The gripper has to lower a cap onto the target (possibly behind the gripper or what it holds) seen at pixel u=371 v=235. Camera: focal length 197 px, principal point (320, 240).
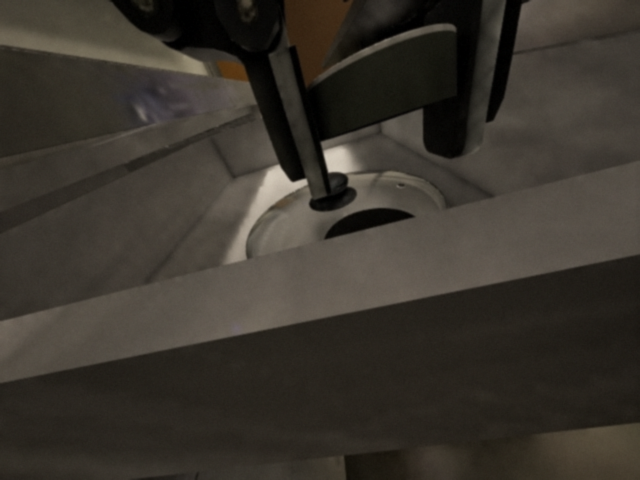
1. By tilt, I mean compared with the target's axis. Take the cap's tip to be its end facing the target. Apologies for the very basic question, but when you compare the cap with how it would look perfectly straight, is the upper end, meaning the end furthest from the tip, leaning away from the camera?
Yes
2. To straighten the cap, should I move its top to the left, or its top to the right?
Top to the right
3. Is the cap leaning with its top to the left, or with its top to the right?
Top to the left
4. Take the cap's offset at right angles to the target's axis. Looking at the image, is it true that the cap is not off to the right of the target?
No
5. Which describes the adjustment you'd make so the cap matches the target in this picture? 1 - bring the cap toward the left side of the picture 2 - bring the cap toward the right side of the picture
1
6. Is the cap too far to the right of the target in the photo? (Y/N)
Y
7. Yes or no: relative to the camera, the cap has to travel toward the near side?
Yes
